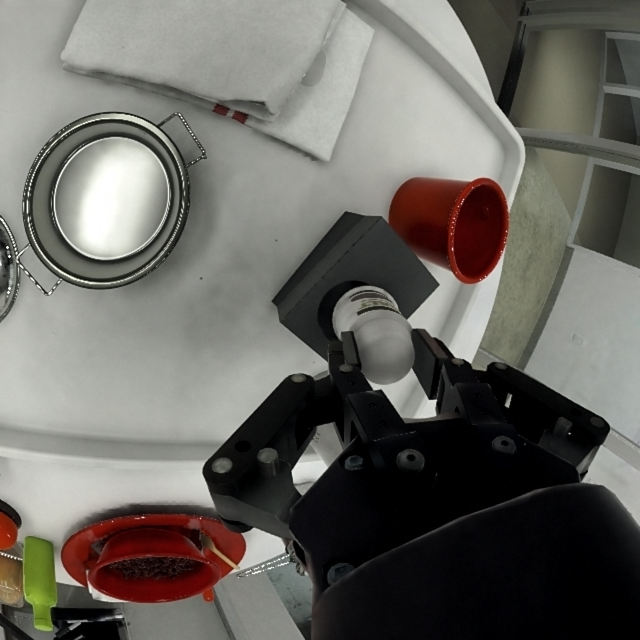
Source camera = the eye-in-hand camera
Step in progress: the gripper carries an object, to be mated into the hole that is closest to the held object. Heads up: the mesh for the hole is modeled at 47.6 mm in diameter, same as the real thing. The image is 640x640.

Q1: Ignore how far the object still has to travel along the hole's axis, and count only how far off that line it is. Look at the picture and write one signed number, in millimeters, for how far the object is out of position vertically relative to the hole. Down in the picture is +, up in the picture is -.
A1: +1.6 mm

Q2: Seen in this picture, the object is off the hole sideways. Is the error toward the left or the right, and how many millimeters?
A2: Toward the right, 8.7 mm

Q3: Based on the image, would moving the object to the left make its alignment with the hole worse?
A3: No

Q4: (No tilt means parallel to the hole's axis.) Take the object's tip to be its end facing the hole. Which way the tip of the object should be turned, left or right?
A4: It should be turned to the left.

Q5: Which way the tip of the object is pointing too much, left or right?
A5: It points too much to the right.
